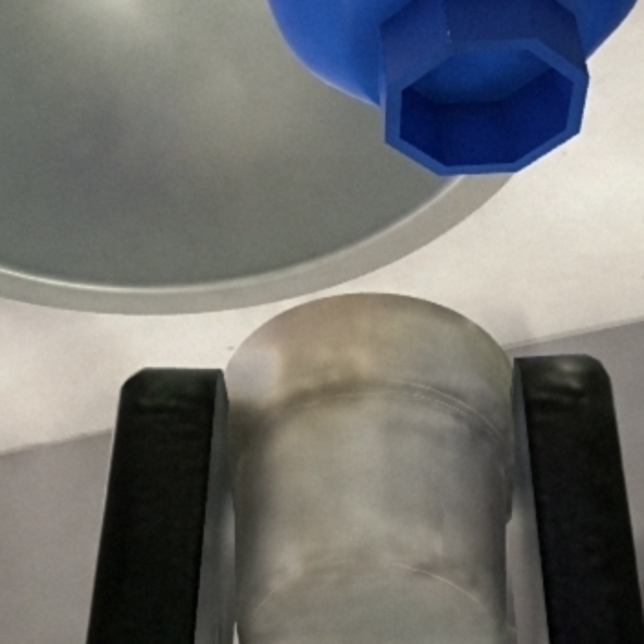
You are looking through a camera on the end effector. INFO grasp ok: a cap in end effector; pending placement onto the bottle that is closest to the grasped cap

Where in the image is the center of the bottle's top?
(486, 111)

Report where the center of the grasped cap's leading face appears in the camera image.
(369, 397)

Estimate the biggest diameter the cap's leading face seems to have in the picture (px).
298

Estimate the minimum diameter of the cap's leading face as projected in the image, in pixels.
208

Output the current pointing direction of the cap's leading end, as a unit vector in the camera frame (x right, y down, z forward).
[0.02, -0.58, 0.81]

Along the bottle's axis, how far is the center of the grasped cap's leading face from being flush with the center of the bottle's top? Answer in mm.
26 mm

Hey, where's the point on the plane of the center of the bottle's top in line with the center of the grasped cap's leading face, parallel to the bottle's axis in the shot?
(346, 159)

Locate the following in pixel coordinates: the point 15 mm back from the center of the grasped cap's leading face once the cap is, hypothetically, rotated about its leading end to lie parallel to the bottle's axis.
(385, 568)

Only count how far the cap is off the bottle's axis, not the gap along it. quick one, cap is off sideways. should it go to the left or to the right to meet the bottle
to the right

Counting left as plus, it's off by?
14 mm

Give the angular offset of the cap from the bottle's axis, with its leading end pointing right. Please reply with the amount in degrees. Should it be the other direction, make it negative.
+3

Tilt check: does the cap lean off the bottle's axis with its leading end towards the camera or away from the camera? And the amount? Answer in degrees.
14 degrees away

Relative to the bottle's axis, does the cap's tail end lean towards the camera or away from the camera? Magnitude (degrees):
14 degrees towards

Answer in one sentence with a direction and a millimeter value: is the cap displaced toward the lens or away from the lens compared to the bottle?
It is displaced 4 mm away from the lens.

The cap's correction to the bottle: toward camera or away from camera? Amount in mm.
Toward camera, 4 mm.
